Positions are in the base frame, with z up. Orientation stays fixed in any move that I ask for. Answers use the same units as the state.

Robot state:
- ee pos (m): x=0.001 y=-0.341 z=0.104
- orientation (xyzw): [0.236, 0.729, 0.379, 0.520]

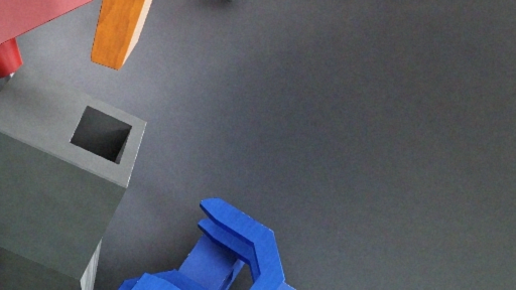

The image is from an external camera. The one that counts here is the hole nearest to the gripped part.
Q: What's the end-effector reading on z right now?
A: 0.104
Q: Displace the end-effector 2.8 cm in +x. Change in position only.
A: x=0.028 y=0.000 z=0.000
